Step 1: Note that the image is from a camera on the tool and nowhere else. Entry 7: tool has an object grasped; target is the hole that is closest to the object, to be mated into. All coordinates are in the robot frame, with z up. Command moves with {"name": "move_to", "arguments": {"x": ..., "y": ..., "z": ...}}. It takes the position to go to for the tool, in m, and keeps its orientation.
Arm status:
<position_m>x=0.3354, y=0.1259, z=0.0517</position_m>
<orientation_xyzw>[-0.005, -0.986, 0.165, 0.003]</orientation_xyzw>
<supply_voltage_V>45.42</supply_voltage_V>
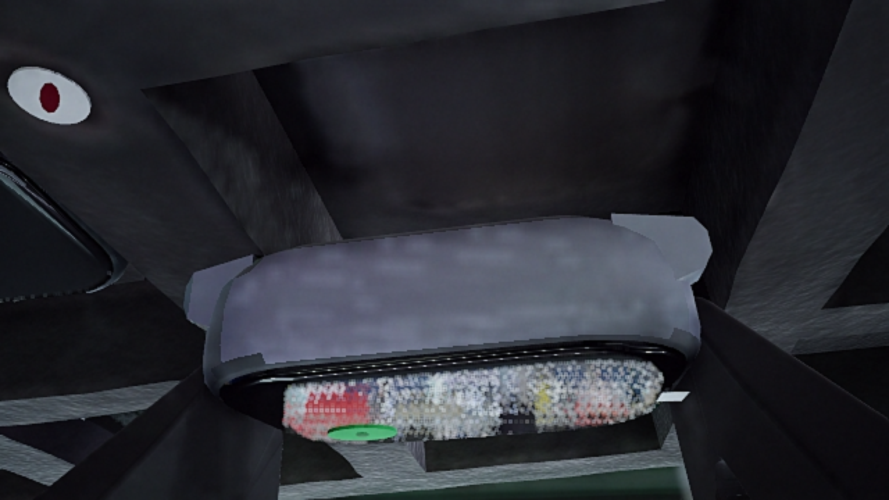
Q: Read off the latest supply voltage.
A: 45.42 V
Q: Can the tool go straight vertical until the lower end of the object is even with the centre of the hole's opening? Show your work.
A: Now at x=0.3354, y=0.1259, z=0.0517
Move by x=0.0000, y=0.0000, z=-0.0060
x: 0.3354 + 0.0000 = 0.3354
y: 0.1259 + 0.0000 = 0.1259
z: 0.0517 - 0.0060 = 0.0457
Answer: {"name": "move_to", "arguments": {"x": 0.3354, "y": 0.1259, "z": 0.0457}}
